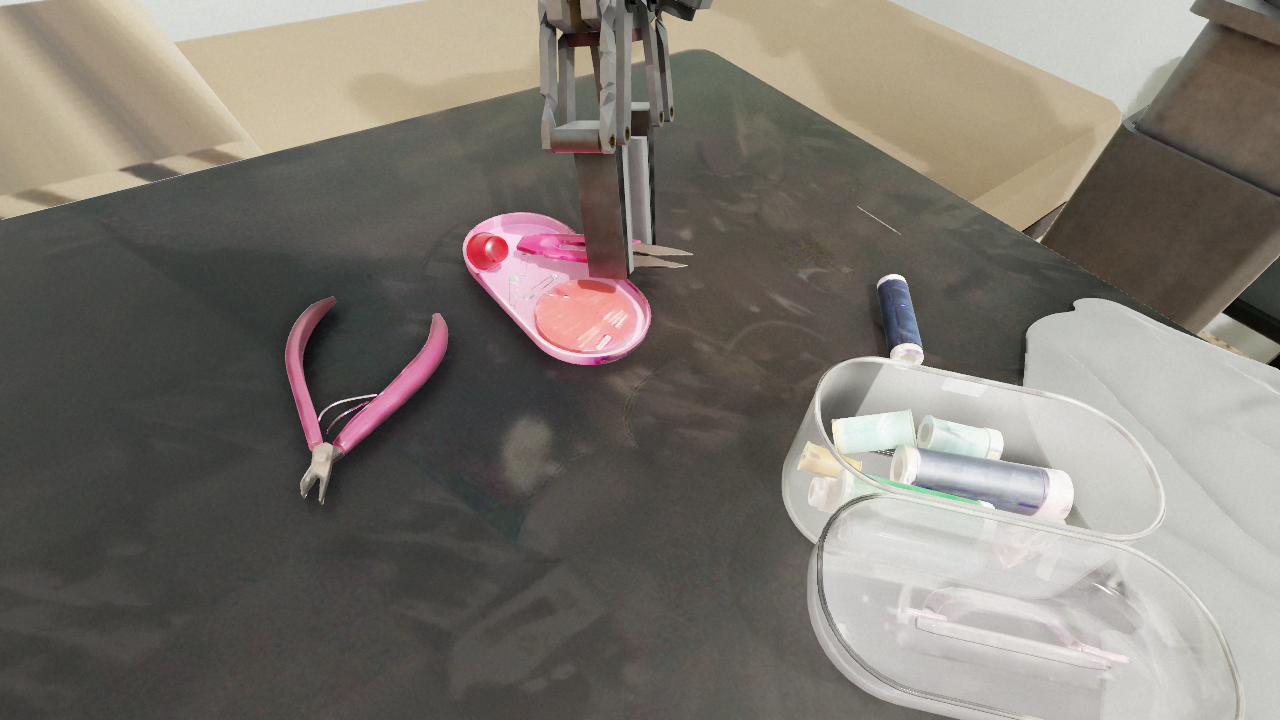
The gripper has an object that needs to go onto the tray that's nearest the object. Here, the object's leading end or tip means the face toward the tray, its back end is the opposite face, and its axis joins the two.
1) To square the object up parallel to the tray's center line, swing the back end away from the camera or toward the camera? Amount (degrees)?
toward, 7°

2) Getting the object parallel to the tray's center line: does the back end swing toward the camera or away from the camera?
toward

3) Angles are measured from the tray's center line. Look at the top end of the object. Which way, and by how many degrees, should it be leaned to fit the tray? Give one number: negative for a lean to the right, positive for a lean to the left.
-10°

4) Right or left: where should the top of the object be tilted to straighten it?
right

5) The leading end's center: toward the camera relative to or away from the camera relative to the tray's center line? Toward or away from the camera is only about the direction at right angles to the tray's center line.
away

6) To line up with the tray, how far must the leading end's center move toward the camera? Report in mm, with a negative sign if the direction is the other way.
9.0
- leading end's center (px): [602, 252]
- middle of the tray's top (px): [554, 277]
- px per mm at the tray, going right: 1.9
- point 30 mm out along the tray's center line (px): [555, 232]
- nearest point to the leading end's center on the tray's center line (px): [555, 260]
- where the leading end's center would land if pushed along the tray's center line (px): [600, 269]
